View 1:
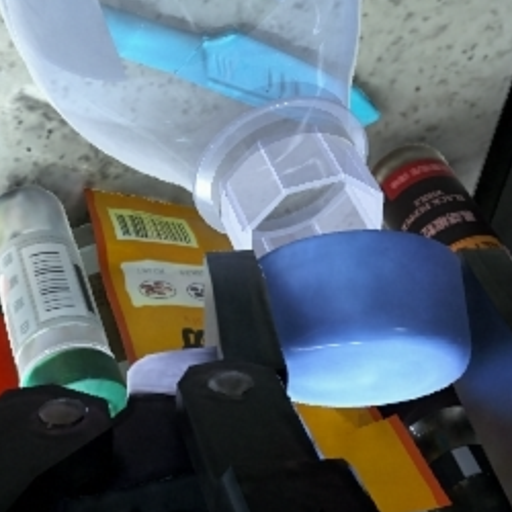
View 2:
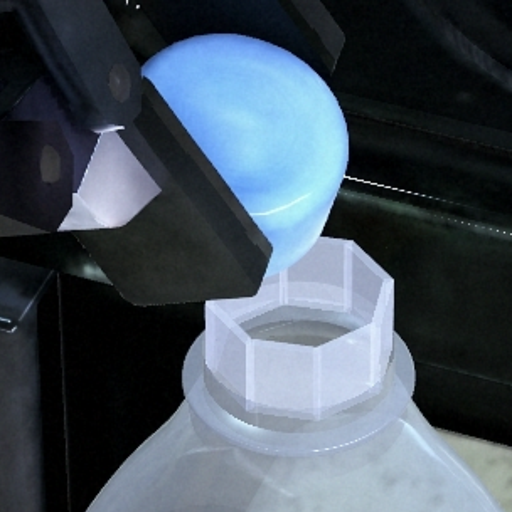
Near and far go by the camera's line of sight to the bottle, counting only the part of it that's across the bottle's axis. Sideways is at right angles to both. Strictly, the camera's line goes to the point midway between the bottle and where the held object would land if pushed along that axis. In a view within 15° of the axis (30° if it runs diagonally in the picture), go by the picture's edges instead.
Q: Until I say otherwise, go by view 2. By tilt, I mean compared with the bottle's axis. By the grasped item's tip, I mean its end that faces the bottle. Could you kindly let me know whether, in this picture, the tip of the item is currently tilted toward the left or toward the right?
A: The tip is tilted toward the left.
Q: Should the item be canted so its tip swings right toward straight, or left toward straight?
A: Right
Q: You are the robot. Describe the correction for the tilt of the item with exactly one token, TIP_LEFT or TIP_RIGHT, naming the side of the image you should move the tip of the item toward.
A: TIP_RIGHT
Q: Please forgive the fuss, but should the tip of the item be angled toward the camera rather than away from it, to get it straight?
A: Yes
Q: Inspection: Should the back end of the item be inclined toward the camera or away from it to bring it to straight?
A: The back end should be inclined 19° away from the camera.
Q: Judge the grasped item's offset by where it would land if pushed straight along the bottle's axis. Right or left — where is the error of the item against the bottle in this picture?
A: Left
